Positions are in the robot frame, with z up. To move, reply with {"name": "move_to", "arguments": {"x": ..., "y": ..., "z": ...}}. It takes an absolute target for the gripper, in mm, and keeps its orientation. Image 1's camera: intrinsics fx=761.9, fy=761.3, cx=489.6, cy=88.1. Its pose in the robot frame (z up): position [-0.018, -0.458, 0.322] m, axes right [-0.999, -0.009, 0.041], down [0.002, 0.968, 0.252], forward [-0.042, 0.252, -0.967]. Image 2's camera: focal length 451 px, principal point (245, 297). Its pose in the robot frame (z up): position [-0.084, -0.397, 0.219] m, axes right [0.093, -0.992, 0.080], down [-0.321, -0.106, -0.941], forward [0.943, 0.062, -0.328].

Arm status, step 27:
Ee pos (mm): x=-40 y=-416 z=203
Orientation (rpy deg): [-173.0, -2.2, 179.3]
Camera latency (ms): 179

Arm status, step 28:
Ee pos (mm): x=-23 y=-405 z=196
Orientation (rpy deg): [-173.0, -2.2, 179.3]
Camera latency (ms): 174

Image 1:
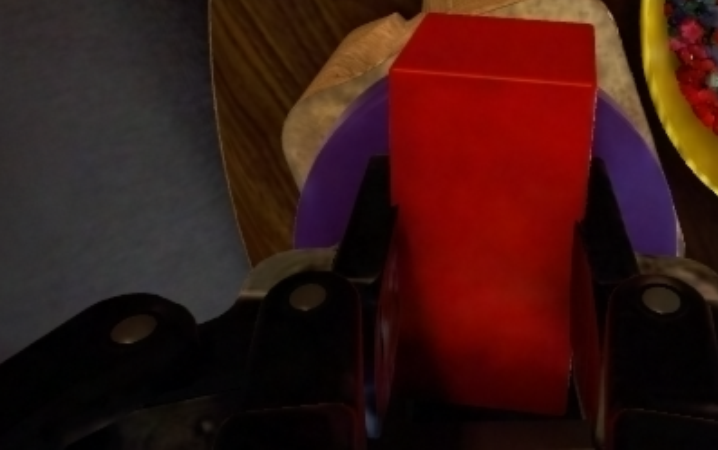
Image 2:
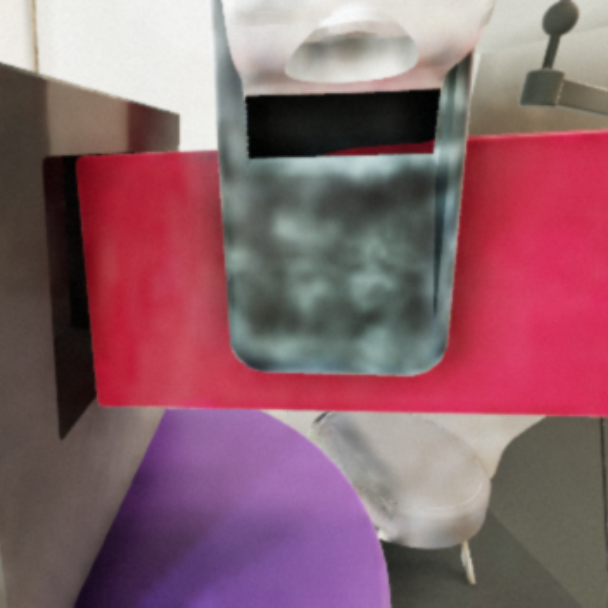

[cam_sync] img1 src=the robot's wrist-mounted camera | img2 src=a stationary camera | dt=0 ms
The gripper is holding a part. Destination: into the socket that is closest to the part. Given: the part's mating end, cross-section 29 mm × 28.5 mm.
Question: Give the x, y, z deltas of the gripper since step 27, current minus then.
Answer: x=17 y=11 z=-7
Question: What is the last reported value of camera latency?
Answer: 174 ms
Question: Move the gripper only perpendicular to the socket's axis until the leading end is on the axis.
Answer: {"name": "move_to", "arguments": {"x": -25, "y": -405, "z": 196}}
